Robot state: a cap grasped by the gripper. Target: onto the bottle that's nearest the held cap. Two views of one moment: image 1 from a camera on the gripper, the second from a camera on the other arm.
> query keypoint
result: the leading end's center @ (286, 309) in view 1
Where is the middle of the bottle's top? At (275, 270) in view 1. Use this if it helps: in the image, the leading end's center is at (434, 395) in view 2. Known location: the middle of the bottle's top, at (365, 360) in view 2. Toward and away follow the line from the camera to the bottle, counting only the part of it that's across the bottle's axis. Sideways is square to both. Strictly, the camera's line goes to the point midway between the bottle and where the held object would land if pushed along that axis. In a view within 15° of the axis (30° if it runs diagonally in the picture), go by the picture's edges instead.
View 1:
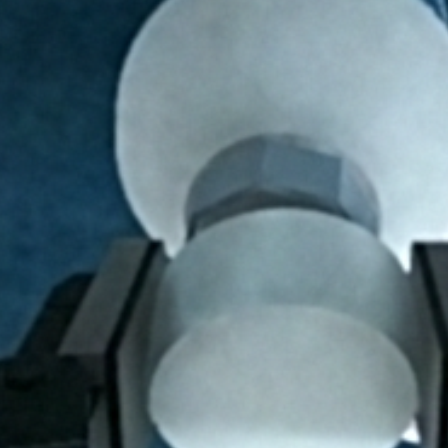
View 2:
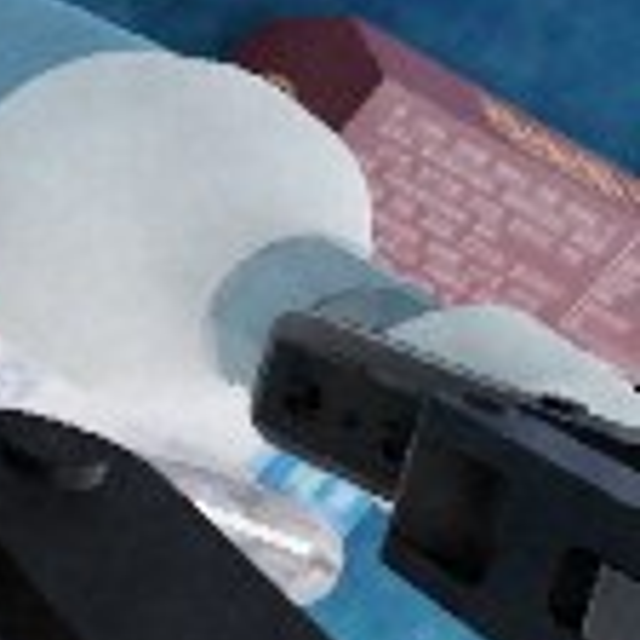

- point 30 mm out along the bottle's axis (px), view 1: (255, 400)
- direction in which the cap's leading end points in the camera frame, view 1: [-0.04, -0.60, 0.80]
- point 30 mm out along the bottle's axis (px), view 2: (534, 465)
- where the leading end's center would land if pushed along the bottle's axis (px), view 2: (379, 362)
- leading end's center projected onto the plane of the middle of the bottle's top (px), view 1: (291, 269)
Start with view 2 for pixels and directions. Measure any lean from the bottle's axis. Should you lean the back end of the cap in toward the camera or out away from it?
toward
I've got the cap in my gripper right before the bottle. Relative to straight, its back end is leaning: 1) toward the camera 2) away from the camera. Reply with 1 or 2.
2
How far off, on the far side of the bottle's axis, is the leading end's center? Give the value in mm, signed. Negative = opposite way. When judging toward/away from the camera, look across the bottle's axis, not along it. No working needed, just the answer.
2
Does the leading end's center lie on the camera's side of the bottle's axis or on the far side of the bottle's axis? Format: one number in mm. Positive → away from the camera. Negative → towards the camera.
2
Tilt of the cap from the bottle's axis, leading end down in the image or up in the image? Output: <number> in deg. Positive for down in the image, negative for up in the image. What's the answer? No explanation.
-7
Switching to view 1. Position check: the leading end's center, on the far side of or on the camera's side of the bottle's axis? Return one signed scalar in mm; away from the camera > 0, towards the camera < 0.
-1
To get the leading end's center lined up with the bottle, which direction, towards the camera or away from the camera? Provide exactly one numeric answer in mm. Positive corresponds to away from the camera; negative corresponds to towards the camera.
1
